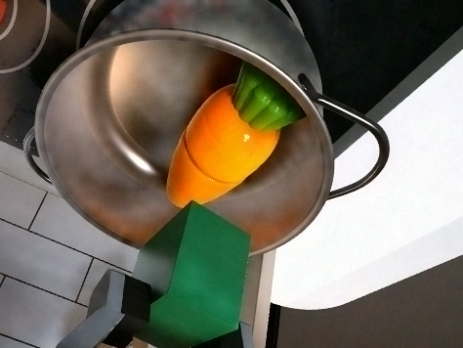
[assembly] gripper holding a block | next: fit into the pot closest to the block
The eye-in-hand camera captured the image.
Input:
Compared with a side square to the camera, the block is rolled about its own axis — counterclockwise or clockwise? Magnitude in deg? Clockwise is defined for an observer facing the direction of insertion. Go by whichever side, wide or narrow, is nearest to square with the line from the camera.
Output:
Clockwise, 25.8°
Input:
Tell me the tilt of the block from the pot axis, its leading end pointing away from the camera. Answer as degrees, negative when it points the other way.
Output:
+2.9
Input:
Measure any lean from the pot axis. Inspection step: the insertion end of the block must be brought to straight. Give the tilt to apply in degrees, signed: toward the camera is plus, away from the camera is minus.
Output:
2.9°
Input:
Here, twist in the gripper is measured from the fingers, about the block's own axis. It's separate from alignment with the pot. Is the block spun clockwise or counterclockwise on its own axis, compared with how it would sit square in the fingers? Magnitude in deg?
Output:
Clockwise, 0.8°
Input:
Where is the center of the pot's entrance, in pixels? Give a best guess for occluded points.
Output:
[172, 182]
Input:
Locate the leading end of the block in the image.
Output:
[191, 242]
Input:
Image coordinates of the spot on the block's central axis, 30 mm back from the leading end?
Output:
[174, 310]
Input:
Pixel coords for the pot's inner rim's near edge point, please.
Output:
[202, 45]
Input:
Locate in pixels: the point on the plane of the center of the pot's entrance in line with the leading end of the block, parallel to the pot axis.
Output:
[204, 189]
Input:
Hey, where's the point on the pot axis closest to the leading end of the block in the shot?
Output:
[157, 234]
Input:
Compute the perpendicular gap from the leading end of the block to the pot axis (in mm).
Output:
13.5 mm
